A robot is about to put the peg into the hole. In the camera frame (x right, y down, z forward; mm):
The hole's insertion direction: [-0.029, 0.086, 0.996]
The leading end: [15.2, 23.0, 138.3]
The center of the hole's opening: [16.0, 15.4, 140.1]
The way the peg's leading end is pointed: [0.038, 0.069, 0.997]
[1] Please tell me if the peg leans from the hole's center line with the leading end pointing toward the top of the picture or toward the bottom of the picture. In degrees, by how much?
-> 1° up
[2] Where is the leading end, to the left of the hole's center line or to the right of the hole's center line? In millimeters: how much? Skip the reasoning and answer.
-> 0.8 mm left
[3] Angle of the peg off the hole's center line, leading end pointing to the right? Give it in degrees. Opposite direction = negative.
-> +4
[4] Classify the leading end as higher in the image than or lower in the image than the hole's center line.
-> lower
